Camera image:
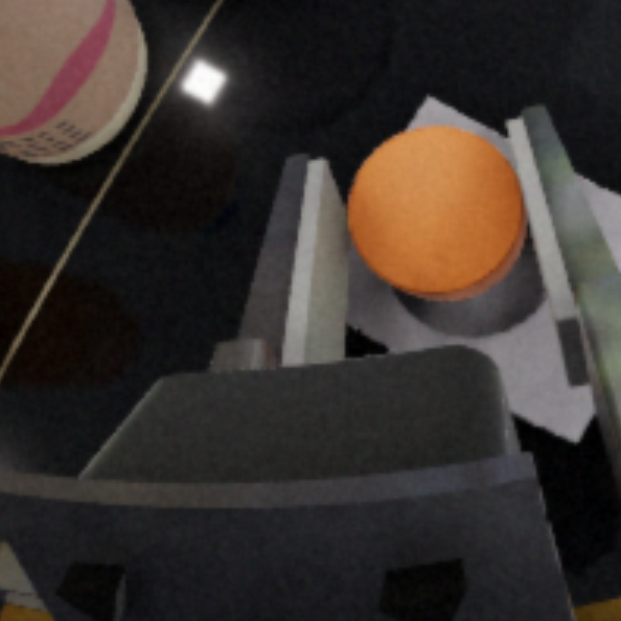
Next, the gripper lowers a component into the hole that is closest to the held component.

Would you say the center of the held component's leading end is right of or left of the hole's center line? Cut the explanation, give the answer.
left

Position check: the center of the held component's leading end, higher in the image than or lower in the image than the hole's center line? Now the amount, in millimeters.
5.5 mm higher

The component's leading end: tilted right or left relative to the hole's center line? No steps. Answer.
right
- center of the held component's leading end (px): (445, 223)
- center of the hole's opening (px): (472, 253)
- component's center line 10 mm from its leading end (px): (439, 214)
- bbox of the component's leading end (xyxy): [366, 147, 526, 301]
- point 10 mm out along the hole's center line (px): (476, 247)
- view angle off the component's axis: 11°

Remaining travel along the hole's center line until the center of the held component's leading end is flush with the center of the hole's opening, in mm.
Can't tell exactly when looking along the axis: probably 0 to 9 mm. A side view would settle it.
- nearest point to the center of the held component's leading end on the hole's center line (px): (474, 249)
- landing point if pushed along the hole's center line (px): (444, 227)
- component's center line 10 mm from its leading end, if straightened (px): (447, 214)
